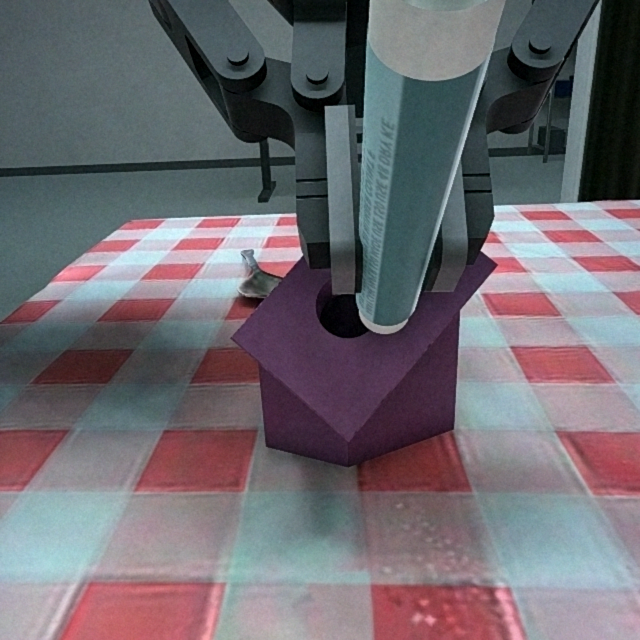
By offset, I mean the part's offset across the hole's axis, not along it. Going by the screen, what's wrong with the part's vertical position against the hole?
It's low

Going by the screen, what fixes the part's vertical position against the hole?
Bring it higher

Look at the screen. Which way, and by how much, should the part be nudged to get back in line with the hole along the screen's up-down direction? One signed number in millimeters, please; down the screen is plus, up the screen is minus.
-2.2 mm

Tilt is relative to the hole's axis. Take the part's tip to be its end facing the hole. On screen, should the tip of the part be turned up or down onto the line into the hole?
up

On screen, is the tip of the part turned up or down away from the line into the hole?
down

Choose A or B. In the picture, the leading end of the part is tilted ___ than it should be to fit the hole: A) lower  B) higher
A

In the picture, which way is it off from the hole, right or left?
right

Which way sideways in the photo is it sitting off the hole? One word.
right
